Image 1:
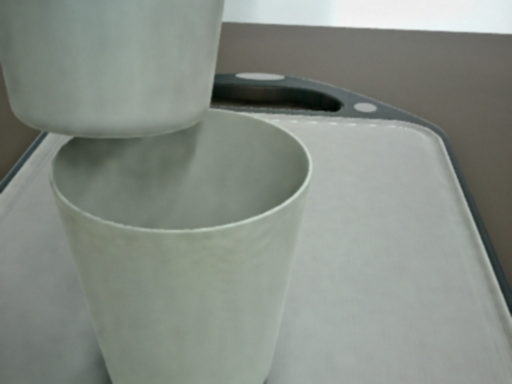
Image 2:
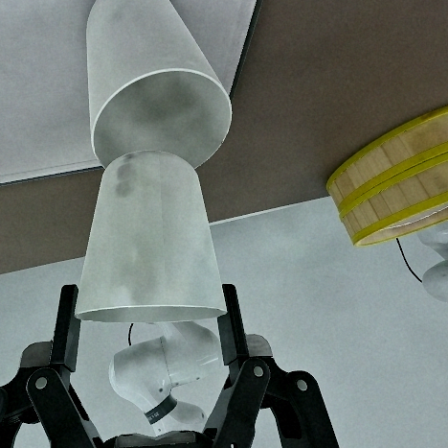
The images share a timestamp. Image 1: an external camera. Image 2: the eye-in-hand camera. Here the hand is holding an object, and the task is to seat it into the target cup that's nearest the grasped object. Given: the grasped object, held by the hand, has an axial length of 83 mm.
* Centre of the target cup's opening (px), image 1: (183, 160)
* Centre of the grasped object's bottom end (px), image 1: (113, 119)
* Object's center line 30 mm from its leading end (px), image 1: (110, 16)
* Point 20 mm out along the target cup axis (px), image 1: (179, 97)
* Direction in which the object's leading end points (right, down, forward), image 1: [-0.04, 0.95, 0.31]
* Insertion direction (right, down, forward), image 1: [-0.01, 0.86, 0.52]
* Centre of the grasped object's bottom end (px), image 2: (151, 179)
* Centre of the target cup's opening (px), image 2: (163, 139)
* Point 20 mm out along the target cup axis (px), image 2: (172, 169)
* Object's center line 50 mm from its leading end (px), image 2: (151, 256)
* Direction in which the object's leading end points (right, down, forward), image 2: [-0.03, -0.95, 0.30]
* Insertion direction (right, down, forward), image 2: [-0.25, -0.93, 0.27]
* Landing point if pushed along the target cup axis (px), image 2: (148, 168)
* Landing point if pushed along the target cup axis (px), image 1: (116, 143)
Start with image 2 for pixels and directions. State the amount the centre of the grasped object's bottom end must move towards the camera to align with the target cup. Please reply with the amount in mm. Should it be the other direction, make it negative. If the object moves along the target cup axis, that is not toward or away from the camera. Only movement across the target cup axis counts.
20
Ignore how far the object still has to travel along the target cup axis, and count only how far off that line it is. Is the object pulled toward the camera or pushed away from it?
pushed
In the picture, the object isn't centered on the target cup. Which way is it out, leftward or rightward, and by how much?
Leftward, 13 mm
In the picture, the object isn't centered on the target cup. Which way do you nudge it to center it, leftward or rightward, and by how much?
Rightward, 13 mm
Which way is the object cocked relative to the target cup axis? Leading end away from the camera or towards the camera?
Away
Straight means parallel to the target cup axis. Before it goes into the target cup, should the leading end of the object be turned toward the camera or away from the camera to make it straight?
toward
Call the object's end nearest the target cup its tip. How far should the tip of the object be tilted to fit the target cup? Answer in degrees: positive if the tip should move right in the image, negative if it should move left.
-12°
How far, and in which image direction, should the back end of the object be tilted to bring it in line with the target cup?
12° to the right
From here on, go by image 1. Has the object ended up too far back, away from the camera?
Yes
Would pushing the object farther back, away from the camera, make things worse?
Yes
